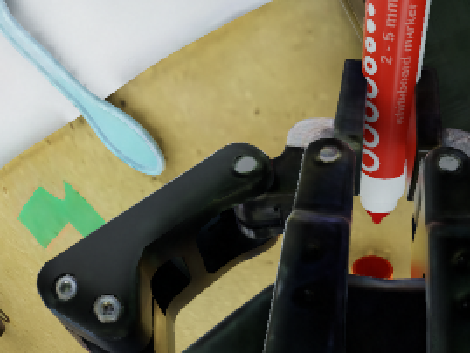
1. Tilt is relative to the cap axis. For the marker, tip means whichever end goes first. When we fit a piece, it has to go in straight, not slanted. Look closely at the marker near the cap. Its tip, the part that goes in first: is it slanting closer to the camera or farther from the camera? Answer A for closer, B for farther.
B
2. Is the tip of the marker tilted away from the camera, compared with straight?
Yes
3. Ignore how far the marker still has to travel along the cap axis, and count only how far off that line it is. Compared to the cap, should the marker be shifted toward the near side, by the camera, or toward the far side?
Toward the far side, 4 mm.
